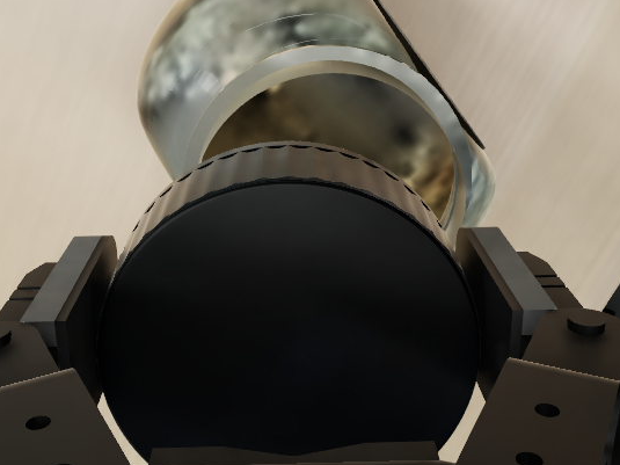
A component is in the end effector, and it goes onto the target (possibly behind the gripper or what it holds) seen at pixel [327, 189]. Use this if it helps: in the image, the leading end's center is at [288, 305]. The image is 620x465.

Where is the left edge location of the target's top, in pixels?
[183, 204]

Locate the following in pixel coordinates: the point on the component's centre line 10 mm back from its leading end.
[289, 332]

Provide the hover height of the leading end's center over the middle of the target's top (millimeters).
29.8

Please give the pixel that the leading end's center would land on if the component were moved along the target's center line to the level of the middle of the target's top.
[285, 236]

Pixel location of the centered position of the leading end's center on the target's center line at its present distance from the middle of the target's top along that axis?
[338, 251]

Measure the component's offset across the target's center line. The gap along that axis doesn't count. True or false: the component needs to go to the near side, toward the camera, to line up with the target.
True

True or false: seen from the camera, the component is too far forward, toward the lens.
False

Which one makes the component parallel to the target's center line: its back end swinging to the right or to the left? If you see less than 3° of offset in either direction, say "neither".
neither

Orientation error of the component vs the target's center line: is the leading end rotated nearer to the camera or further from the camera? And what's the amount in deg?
4° further

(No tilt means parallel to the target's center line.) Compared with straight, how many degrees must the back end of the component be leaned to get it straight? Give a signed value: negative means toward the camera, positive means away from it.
+4°
